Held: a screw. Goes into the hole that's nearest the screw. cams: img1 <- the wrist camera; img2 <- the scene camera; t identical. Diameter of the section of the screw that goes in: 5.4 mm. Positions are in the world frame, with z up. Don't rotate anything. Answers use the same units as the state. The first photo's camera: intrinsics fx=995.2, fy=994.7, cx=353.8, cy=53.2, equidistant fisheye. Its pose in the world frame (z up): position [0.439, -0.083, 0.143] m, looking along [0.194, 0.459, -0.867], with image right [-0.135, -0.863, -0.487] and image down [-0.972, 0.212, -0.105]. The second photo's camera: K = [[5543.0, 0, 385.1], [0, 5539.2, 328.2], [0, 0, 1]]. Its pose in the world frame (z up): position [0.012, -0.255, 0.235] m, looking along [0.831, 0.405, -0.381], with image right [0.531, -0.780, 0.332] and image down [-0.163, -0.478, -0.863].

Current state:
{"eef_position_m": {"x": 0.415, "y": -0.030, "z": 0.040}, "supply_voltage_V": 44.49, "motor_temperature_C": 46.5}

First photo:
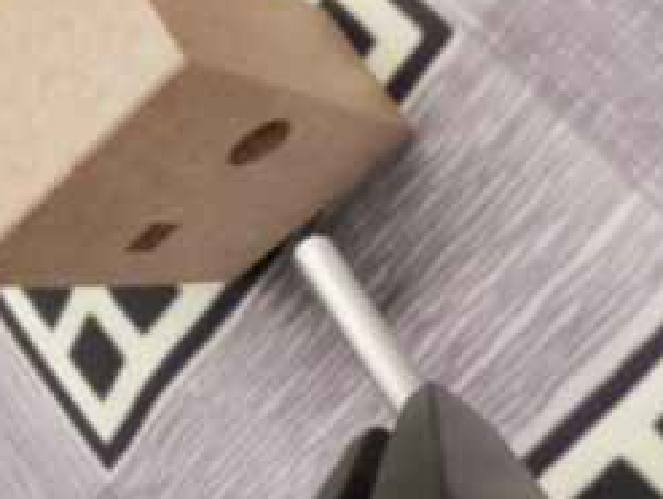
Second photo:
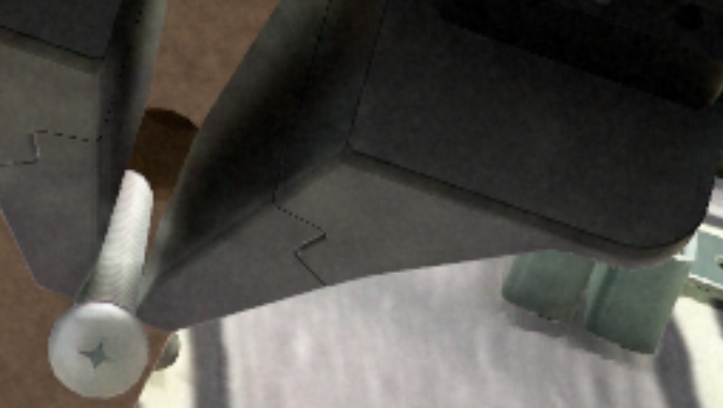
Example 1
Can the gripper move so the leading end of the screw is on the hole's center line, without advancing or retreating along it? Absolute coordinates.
{"x": 0.416, "y": -0.032, "z": 0.039}

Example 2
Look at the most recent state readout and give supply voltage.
44.49 V
